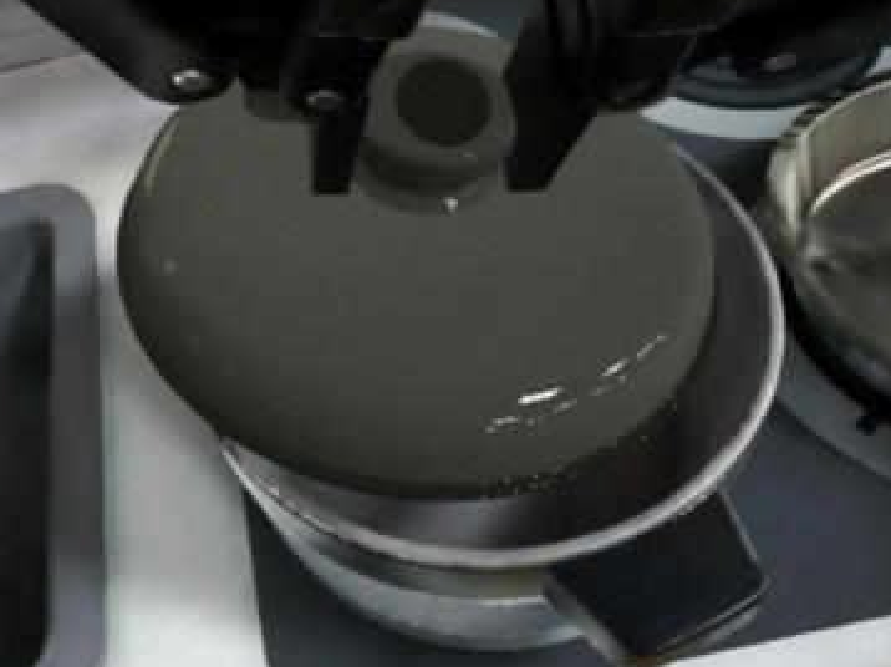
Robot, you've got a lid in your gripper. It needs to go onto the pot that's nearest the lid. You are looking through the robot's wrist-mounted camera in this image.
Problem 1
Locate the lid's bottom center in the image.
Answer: (410, 234)
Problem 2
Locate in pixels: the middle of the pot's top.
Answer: (465, 279)
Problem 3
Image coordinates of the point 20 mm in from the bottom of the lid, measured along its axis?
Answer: (421, 163)
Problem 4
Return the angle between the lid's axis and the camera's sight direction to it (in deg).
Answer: 43
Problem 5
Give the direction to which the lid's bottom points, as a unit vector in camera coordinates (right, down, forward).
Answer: [0.00, 0.66, 0.75]
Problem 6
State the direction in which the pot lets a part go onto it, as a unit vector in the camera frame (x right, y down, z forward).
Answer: [0.17, 0.62, 0.76]
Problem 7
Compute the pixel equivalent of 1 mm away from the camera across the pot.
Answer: 3.7
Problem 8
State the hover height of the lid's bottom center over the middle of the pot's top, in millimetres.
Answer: 14.1
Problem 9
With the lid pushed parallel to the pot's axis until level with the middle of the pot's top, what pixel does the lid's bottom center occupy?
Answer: (414, 275)
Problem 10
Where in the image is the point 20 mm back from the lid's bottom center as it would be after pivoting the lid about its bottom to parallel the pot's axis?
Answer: (403, 167)
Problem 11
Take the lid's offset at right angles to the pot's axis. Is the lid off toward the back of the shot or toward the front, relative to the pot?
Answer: Toward the back
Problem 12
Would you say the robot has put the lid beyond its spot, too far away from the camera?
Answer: Yes
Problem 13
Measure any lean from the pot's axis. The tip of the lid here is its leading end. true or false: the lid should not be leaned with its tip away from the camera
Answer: false
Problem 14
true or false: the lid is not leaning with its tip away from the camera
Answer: true
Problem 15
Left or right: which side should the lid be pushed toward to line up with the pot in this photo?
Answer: right
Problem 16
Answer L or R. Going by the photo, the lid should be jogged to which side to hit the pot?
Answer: R
